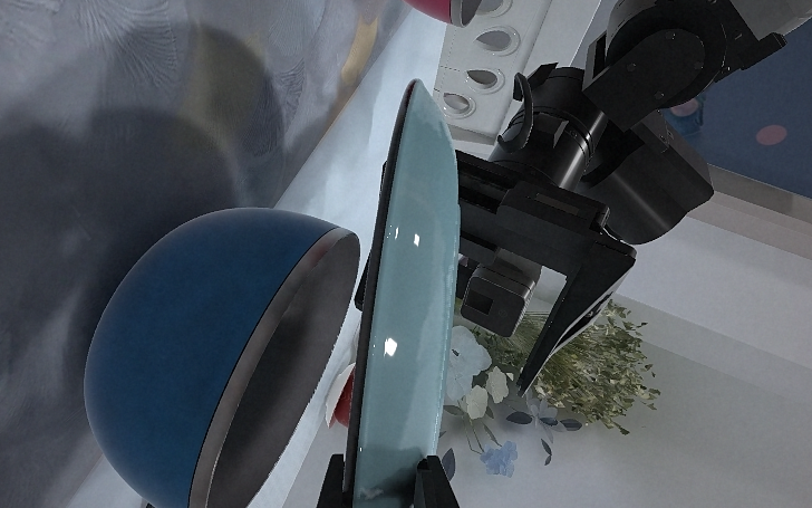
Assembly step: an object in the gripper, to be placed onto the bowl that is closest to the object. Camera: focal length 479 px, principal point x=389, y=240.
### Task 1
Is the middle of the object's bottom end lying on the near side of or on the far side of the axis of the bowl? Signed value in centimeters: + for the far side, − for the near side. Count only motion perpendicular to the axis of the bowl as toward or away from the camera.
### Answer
-1.20

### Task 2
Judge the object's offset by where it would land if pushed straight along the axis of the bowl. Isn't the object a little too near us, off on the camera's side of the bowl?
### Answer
Yes

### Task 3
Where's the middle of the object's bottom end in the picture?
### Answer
x=389, y=322

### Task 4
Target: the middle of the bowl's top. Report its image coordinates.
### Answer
x=298, y=373

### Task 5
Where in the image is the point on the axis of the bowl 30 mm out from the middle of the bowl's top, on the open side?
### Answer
x=366, y=403

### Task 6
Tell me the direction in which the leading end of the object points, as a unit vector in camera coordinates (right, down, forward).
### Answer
[-0.99, -0.11, 0.09]

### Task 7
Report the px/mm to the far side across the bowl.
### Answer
0.5

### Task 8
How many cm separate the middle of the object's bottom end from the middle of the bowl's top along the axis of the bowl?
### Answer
2.70 cm

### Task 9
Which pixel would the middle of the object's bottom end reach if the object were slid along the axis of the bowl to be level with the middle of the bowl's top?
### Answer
x=326, y=296
